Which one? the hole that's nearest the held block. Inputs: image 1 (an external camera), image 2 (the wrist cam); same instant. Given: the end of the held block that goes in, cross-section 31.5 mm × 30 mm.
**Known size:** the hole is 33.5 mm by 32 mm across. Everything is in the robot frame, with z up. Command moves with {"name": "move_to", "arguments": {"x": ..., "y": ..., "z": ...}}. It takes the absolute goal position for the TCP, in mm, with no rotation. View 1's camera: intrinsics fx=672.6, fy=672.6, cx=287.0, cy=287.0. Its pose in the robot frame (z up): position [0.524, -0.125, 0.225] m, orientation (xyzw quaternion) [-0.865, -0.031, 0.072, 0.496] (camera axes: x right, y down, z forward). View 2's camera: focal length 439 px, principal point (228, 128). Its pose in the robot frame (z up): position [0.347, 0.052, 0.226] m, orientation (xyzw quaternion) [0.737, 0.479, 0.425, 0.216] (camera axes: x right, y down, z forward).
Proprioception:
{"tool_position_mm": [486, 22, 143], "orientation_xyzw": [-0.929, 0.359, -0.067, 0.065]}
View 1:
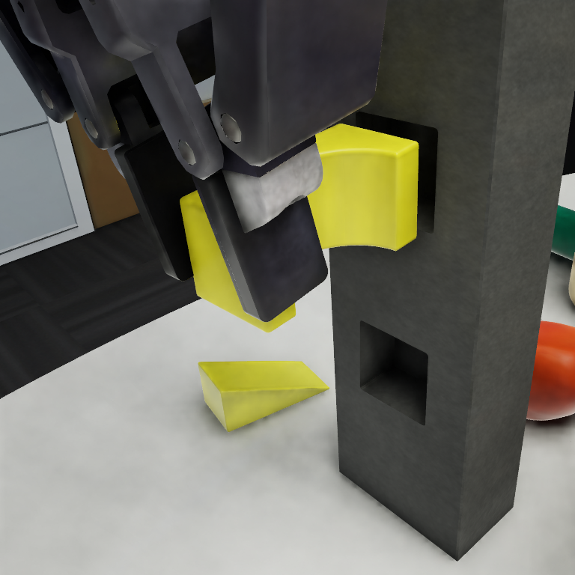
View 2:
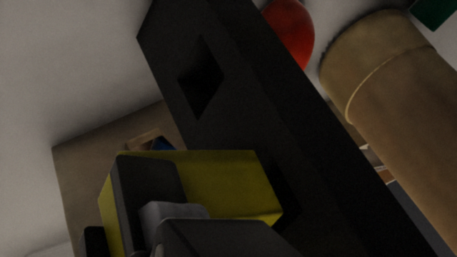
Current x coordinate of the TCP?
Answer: 486 mm
